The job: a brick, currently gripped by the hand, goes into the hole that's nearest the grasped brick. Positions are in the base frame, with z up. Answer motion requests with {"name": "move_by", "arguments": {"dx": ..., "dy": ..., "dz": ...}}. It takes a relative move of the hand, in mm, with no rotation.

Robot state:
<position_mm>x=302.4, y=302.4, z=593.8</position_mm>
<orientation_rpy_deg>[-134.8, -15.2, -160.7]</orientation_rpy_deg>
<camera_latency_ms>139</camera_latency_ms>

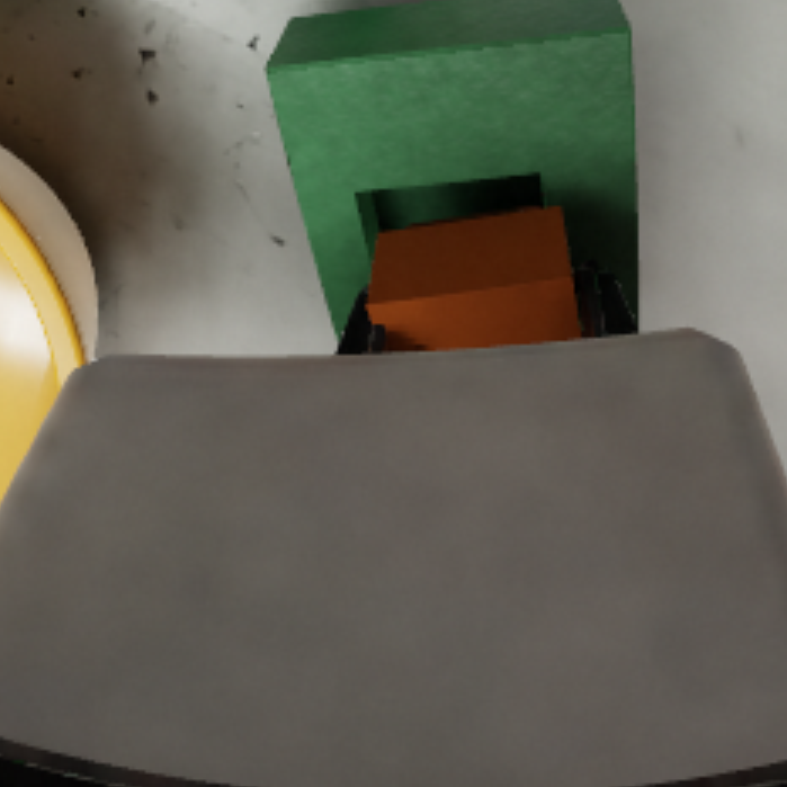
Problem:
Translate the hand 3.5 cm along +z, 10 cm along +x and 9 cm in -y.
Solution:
{"name": "move_by", "arguments": {"dx": 100.0, "dy": -90.0, "dz": 35.0}}
